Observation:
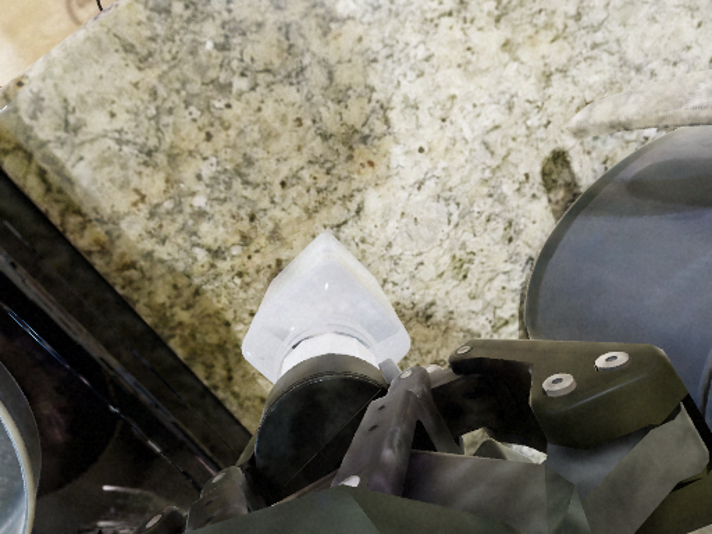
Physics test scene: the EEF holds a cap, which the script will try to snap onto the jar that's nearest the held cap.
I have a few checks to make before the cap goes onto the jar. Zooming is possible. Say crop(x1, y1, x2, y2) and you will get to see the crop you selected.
crop(230, 330, 430, 530)
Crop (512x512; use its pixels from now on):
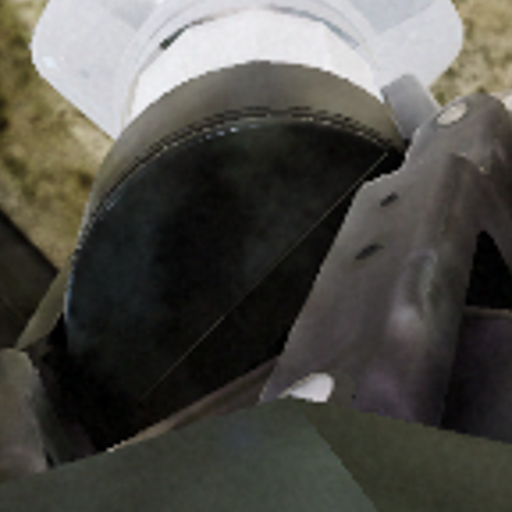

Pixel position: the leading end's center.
(263,225)

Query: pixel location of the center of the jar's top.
(259,180)

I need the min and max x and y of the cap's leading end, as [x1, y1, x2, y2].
[85, 59, 432, 385]

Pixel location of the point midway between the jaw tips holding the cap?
(272,205)

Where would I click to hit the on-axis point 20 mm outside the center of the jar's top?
(264,263)

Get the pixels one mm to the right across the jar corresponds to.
6.1

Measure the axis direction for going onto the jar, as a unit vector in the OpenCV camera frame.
[-0.10, -0.24, 0.97]

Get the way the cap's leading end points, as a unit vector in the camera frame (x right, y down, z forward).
[-0.12, -0.13, 0.98]

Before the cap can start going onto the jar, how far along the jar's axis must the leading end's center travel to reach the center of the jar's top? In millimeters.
12 mm

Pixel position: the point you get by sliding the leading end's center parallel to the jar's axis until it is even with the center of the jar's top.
(260,177)

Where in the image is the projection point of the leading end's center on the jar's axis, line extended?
(262,228)

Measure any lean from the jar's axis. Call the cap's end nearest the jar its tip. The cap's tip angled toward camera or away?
away

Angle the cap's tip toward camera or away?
toward

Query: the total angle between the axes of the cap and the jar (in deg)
6 degrees
